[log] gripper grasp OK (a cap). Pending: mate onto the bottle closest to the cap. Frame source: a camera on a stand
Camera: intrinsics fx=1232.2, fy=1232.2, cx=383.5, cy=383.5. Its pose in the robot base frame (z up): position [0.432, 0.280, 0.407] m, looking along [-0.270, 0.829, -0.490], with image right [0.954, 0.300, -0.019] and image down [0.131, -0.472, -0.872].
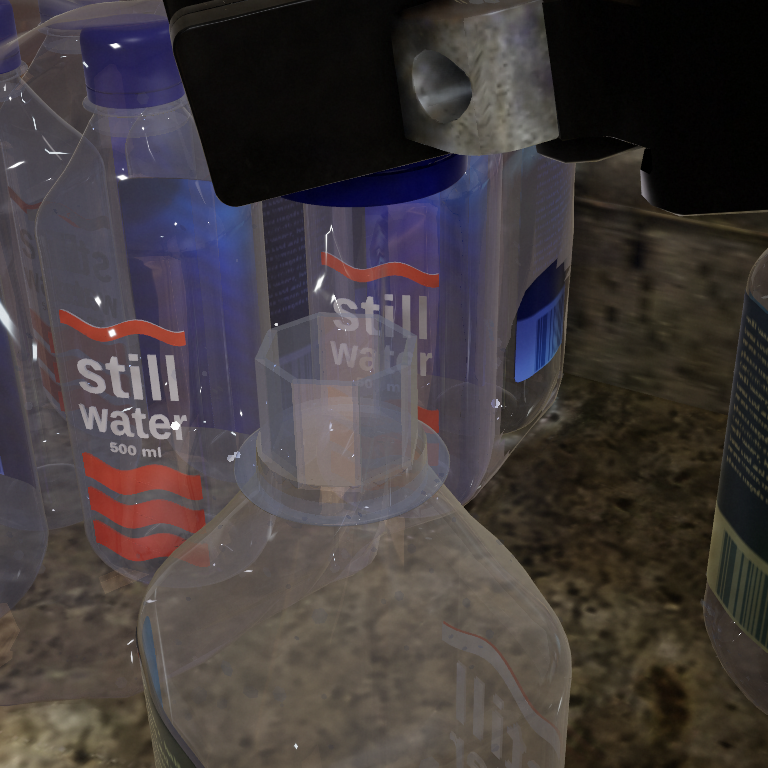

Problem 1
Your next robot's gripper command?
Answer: Shift the cap 4 mm left. Then push it straight on.
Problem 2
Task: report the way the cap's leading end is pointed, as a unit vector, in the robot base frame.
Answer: [-0.01, 0.01, -1.00]
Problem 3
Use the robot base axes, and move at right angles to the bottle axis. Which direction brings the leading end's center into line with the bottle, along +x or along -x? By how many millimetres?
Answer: -x, 3 mm
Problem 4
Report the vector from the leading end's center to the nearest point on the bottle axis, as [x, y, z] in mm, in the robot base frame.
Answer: [-3.5, -1.6, 0.0]
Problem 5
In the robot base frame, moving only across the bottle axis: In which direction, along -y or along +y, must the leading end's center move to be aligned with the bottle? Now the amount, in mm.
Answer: -y, 2 mm
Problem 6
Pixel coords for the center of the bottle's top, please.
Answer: (337, 347)
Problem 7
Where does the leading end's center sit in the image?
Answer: (357, 167)
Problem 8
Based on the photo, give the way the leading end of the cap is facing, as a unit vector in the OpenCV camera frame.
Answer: [0.02, 0.87, 0.50]
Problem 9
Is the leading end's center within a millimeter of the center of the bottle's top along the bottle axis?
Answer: no
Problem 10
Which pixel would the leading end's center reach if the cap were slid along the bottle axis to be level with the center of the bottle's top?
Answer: (363, 345)
